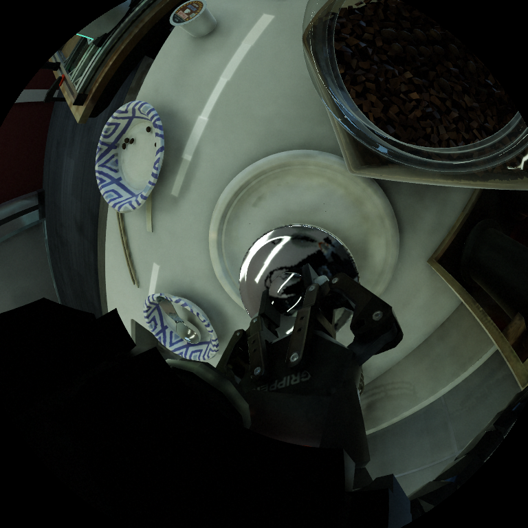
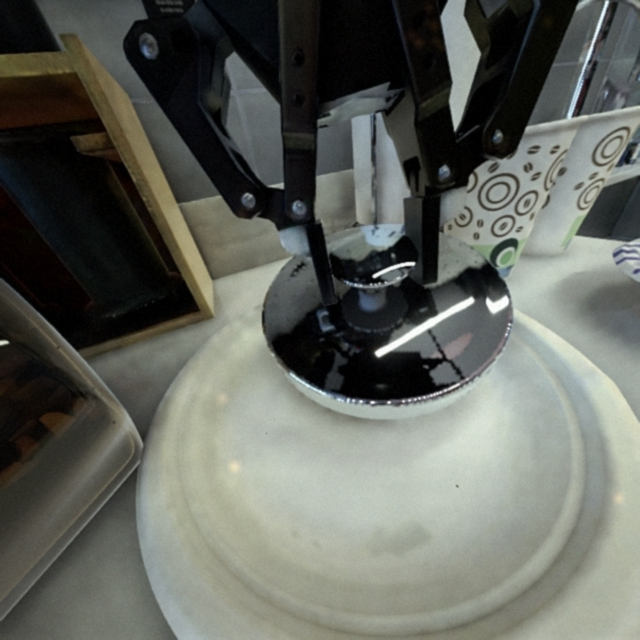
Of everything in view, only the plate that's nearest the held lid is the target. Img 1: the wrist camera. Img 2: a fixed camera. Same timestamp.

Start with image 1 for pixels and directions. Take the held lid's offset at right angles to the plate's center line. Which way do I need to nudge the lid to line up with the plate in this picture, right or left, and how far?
Right, 2 mm
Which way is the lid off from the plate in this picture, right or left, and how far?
Left, 2 mm
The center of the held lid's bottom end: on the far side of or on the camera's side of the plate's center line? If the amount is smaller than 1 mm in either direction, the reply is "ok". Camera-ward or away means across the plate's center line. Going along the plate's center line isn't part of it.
Far side
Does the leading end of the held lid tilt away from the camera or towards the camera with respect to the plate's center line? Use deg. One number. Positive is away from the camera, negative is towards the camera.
+15.7
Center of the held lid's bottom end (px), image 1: (298, 285)
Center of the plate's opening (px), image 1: (303, 255)
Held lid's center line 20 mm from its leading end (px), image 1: (294, 290)
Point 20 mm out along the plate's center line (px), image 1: (302, 263)
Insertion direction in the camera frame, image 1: [0.21, -0.43, 0.88]
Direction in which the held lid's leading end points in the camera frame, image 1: [0.34, -0.15, 0.93]
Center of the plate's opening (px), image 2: (349, 356)
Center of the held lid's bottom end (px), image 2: (372, 306)
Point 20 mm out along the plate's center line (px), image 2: (346, 328)
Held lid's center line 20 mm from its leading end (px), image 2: (371, 282)
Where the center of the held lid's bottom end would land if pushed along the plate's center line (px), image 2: (373, 332)
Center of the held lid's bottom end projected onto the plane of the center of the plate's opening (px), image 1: (299, 275)
